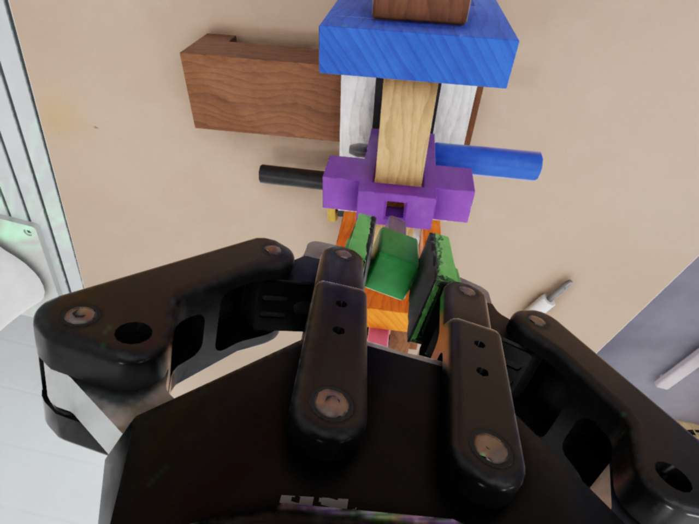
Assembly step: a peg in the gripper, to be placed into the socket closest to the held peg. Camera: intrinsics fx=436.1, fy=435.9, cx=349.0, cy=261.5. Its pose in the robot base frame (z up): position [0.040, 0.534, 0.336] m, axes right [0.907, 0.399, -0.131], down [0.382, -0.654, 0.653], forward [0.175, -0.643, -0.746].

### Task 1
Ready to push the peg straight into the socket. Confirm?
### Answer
Not yet. Tilt the peg's rear end 14 degrees farther from the camera, pivoting on its leading end. Twist it 16 degrees counterclockwise, as seen from its rear end. Then slide it straight in.

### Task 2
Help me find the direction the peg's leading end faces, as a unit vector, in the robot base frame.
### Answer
[0.09, -0.22, -0.97]

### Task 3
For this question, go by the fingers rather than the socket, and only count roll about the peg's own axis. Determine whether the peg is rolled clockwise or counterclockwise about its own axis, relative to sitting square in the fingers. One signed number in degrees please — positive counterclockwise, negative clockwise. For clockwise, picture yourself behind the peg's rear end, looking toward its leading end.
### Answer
-6

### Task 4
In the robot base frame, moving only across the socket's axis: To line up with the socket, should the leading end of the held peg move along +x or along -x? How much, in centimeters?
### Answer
-x, 0.06 cm

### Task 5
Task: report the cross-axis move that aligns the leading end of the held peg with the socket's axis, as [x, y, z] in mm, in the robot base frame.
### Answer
[-0.6, 0.2, 0.0]
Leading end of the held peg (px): (394, 222)
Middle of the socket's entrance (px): (394, 210)
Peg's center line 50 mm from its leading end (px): (391, 275)
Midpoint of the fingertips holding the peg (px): (396, 249)
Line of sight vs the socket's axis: 34 degrees
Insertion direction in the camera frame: [0.13, -0.65, 0.75]
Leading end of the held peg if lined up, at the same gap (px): (393, 221)
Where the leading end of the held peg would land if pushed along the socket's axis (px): (395, 211)
